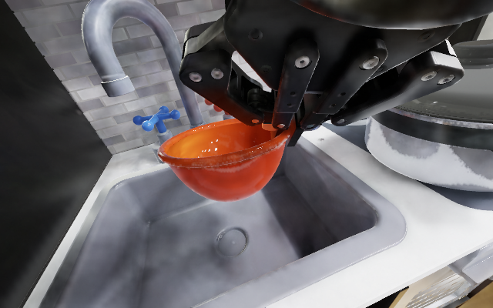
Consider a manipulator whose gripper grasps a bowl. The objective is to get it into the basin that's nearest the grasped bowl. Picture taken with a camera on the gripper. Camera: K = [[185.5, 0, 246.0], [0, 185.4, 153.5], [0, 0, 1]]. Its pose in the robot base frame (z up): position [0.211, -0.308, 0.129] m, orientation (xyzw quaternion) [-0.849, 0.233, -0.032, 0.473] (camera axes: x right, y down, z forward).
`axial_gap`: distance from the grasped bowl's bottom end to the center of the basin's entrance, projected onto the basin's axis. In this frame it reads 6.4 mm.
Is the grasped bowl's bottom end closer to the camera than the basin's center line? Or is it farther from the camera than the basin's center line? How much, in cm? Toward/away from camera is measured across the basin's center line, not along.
farther, 0.08 cm
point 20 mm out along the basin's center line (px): (208, 181)
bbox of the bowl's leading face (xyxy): [205, 169, 265, 203]

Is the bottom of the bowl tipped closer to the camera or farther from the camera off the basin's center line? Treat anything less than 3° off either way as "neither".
closer

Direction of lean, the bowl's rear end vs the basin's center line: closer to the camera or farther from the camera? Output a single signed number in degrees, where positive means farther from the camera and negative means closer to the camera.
+10

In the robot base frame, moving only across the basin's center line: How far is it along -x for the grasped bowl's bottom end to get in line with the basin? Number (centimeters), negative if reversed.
+2.24
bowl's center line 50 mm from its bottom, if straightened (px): (223, 139)

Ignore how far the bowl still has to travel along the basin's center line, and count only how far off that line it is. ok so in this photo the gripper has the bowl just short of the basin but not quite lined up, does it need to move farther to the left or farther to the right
farther to the left

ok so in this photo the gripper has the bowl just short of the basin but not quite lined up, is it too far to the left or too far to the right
too far to the right
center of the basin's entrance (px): (214, 197)
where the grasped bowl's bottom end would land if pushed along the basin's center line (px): (236, 188)

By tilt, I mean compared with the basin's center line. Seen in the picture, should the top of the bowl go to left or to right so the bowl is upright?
left

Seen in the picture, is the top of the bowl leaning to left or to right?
right

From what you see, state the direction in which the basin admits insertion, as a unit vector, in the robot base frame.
[0.00, 0.00, -1.00]
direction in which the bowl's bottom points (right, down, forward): [0.15, 0.91, 0.38]
